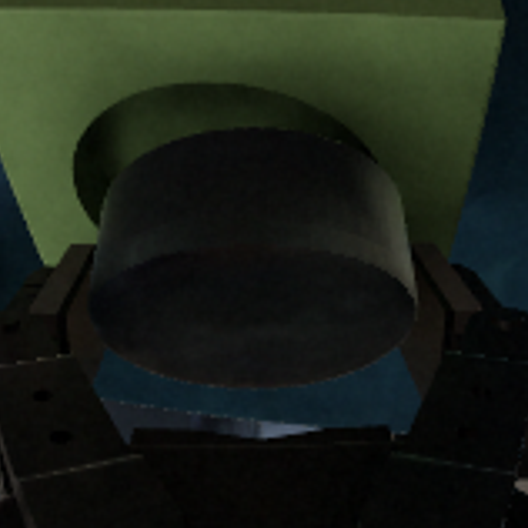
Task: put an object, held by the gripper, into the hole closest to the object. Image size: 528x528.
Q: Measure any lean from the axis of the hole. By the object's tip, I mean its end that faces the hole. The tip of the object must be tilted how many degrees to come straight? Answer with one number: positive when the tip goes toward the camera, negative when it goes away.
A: -4°

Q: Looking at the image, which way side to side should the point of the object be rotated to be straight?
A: Right

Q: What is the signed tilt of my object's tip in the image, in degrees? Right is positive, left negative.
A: -7°

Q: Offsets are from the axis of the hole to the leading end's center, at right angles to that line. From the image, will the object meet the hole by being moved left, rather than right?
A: Yes

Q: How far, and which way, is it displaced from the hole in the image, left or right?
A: 5.7 mm right
